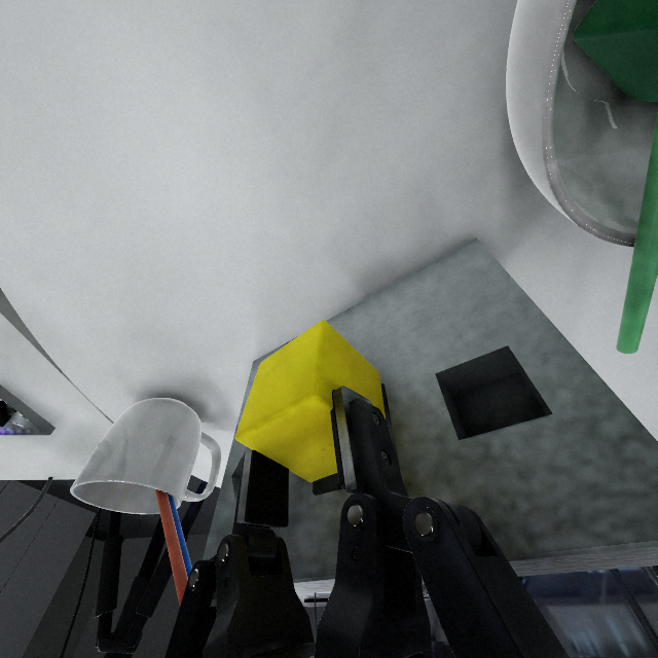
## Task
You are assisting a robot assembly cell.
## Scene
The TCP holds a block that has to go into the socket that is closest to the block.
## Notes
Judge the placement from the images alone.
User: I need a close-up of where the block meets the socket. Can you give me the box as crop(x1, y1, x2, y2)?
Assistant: crop(260, 280, 500, 520)
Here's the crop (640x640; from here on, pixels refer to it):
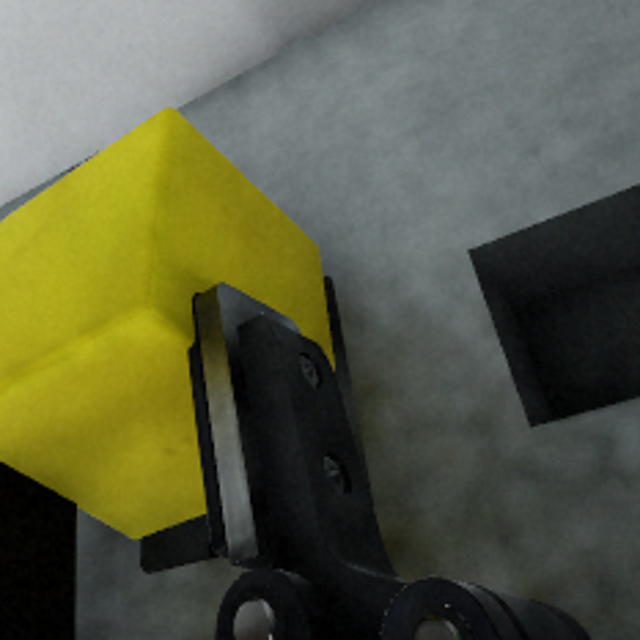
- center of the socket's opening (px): (240, 416)
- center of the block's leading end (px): (233, 386)
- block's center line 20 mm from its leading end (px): (168, 337)
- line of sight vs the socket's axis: 40 degrees
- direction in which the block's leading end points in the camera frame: [0.66, 0.62, 0.43]
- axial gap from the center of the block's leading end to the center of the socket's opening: 7 mm
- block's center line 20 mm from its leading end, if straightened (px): (174, 344)
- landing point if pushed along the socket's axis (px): (251, 399)
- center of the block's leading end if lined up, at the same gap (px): (222, 403)

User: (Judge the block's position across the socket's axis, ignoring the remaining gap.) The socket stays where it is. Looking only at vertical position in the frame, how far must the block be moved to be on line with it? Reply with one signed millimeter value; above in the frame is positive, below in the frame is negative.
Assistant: -4 mm

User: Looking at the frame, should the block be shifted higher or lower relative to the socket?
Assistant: Lower

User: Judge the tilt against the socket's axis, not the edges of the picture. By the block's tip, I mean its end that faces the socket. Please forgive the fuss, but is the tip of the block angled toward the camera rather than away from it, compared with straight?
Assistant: Yes
